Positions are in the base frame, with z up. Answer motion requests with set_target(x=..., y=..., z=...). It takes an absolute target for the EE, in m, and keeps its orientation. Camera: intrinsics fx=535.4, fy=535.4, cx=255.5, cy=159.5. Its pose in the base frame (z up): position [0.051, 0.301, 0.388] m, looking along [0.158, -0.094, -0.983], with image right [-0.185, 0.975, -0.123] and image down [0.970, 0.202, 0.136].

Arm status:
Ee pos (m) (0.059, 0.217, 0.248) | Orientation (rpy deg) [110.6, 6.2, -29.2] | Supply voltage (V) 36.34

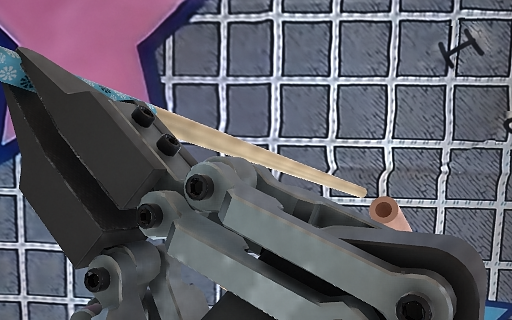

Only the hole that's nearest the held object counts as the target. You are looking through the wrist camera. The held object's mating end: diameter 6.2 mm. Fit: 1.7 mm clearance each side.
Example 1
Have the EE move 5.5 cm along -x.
set_target(x=0.004, y=0.217, z=0.248)
